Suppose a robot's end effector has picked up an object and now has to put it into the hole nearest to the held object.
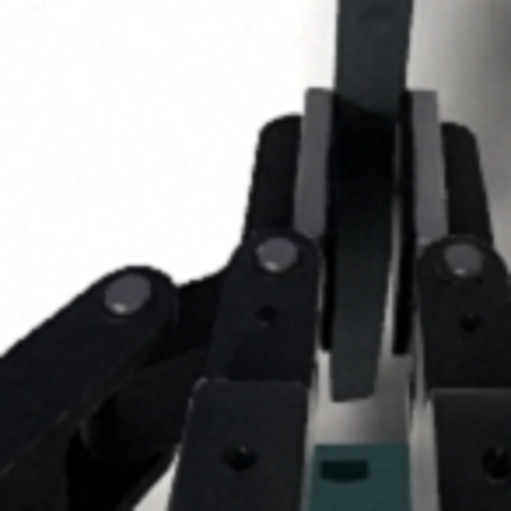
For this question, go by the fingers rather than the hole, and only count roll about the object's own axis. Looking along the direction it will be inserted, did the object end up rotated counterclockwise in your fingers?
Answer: Yes

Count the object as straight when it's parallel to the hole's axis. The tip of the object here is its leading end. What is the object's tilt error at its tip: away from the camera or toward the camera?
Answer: The tip is off by 1.7° toward the camera.

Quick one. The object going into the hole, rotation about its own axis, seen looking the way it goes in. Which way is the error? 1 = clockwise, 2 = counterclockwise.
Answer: 2

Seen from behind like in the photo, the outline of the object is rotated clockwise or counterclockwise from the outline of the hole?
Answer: counterclockwise

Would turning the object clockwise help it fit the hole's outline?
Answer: Yes.
